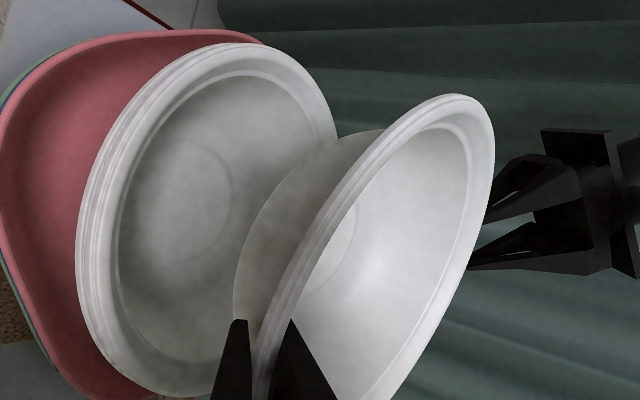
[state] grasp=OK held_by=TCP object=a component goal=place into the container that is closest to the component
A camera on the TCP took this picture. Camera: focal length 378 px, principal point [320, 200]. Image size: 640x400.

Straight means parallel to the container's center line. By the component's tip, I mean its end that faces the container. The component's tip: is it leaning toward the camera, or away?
away
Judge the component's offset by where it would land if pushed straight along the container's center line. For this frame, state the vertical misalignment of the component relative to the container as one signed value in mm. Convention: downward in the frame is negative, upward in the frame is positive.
-1.3 mm
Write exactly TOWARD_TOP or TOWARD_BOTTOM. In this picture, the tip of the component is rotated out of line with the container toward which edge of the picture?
TOWARD_TOP
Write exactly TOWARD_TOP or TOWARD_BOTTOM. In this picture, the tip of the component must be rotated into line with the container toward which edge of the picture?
TOWARD_BOTTOM
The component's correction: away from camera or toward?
Toward the camera.
